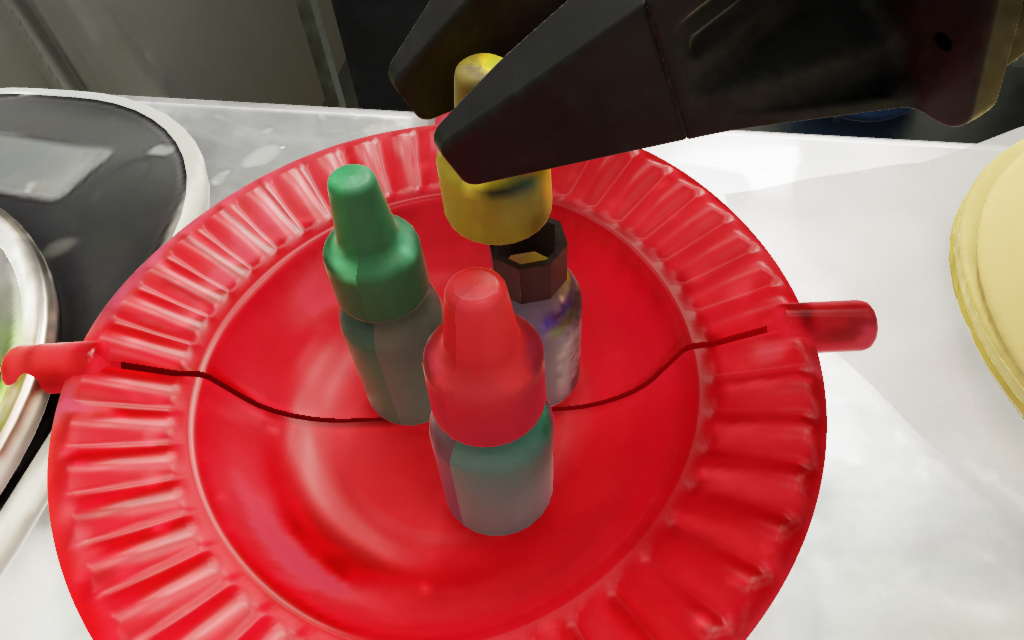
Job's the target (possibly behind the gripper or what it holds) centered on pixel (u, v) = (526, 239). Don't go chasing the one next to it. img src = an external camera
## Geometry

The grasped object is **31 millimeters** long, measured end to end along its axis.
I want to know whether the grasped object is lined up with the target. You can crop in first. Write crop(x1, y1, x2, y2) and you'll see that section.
crop(320, 0, 690, 370)
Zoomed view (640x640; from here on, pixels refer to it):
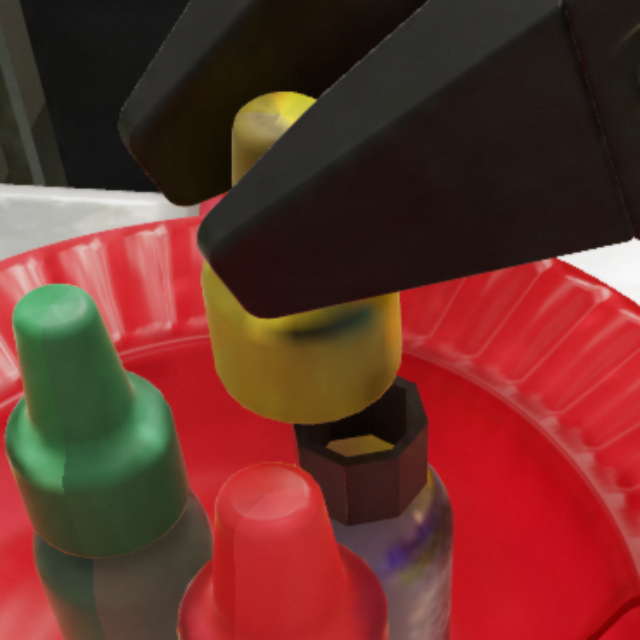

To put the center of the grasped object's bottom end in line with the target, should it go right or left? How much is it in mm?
Right, 5.2 mm

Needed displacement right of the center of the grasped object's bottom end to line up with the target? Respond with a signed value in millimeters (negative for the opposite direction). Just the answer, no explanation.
5.2

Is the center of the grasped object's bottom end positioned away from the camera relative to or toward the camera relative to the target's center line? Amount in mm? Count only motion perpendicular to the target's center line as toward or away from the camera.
Toward, 1.6 mm

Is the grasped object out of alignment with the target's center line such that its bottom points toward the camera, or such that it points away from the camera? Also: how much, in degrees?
0°

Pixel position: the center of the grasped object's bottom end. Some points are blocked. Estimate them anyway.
(308, 358)

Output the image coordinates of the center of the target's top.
(357, 413)

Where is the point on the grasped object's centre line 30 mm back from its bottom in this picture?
(285, 118)

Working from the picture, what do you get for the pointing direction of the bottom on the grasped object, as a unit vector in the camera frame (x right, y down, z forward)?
[0.05, 0.60, 0.80]

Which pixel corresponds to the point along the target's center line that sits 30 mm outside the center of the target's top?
(348, 202)

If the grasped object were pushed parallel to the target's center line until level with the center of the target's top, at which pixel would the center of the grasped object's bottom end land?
(314, 426)

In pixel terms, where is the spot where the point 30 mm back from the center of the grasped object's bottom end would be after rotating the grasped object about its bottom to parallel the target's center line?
(287, 117)
